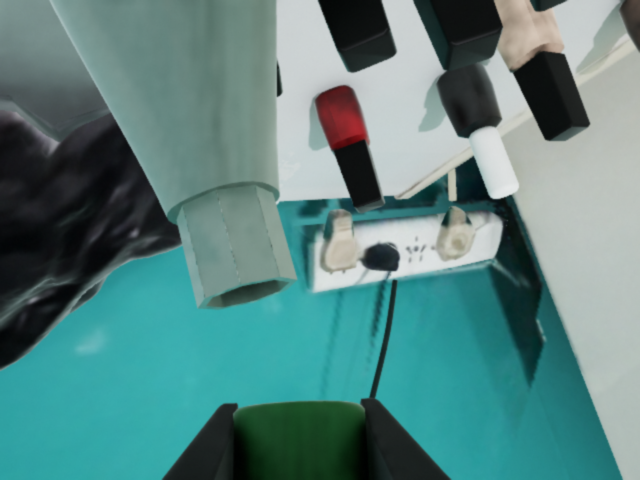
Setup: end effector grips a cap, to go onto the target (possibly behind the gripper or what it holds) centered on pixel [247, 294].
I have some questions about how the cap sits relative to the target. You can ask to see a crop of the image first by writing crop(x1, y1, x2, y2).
crop(70, 130, 420, 480)
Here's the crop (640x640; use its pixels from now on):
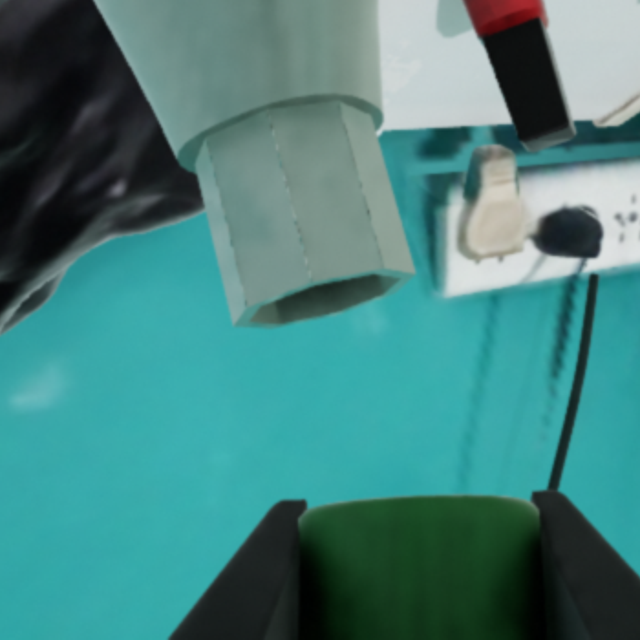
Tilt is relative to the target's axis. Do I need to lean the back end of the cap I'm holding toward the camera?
No.
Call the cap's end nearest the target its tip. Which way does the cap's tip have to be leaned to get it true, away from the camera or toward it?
Toward
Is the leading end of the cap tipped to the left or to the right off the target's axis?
Right
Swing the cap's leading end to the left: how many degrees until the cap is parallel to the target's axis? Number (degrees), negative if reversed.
14
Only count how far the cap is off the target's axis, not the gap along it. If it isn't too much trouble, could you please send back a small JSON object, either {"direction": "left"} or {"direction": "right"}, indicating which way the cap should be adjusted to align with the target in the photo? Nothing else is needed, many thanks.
{"direction": "left"}
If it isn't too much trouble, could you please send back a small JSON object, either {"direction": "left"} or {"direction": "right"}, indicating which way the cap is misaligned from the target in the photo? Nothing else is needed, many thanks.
{"direction": "right"}
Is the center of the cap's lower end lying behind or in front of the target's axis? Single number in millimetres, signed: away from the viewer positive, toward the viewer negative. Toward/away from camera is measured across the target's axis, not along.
2.9
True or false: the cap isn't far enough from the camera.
False
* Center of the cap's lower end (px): [418, 505]
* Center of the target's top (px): [324, 300]
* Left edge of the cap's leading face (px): [296, 510]
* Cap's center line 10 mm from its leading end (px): [421, 618]
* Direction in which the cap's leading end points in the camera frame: [-0.04, -0.94, 0.34]
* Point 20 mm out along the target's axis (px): [378, 507]
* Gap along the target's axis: 20.7 mm
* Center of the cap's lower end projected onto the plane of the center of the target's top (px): [362, 296]
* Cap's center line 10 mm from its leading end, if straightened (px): [447, 613]
